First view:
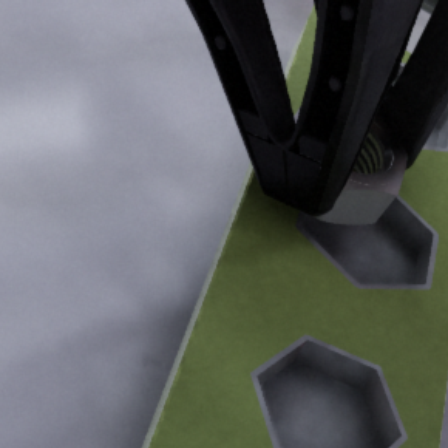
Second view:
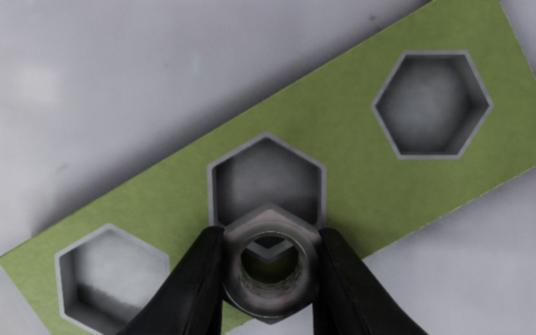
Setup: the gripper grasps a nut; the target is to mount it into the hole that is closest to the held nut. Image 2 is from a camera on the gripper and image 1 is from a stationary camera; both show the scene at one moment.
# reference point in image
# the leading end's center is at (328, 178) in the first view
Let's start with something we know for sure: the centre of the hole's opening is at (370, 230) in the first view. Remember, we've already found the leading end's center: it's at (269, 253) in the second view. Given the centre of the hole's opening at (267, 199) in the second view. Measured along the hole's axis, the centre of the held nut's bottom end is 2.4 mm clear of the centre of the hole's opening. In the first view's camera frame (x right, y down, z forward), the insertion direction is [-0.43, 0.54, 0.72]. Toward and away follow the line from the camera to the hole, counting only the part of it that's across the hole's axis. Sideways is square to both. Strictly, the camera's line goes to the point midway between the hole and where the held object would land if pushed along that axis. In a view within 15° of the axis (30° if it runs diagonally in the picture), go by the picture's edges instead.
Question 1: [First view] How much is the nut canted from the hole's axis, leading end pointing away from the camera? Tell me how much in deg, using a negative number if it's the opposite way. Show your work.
Leading end at (328, 178)
10 mm back along its center line: (350, 147)
If it were straight, that would be at (348, 144)
The difference has a component of 1.3 px closer to the camera
At about 3.04 px/mm, that's 1.3 / 3.04 = 0.4 mm
Its back end leans asin(0.4 / 10) = 2° that way, so its leading end points farther from the camera
Answer: +2
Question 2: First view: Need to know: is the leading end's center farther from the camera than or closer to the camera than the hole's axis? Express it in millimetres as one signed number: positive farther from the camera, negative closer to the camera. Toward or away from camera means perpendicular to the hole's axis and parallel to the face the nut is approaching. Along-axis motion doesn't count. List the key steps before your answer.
The first view: leading end at (328, 178), hole at (370, 230)
The second view: leading end at (269, 253), hole at (267, 199)
Let g be the gap along the axis, d the offset away from the first view's camera, and s the offset to the right in the first view
s ≈ -12.9 mm
In the first view it looks 3.9 mm out along the axis: 0.77 g + 0.64 d + 0.03 s = 3.9
In the second view it looks 0.9 mm across the axis (right is positive): -0.94 d - 0.34 s = 0.9
Solving: g = 2.5 mm, d = 3.7 mm
Answer: +3.7
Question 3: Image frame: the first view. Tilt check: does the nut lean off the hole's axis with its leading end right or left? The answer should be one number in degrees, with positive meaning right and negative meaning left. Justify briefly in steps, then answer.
Leading end at (328, 178)
10 mm back along its center line: (350, 147)
If it were straight, that would be at (348, 144)
The difference has a component of 3.7 px right
At about 5.12 px/mm, that's 3.7 / 5.12 = 0.7 mm
Its back end leans asin(0.7 / 10) = 4° that way, so its leading end points left
Answer: -4
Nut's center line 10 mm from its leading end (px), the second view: (270, 266)
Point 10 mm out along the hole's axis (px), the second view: (266, 209)
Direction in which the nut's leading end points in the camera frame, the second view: [-0.01, -0.07, 1.00]
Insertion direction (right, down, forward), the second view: [0.00, -0.15, 0.99]
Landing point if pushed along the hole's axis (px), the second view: (269, 250)
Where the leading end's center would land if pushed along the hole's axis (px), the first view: (323, 187)
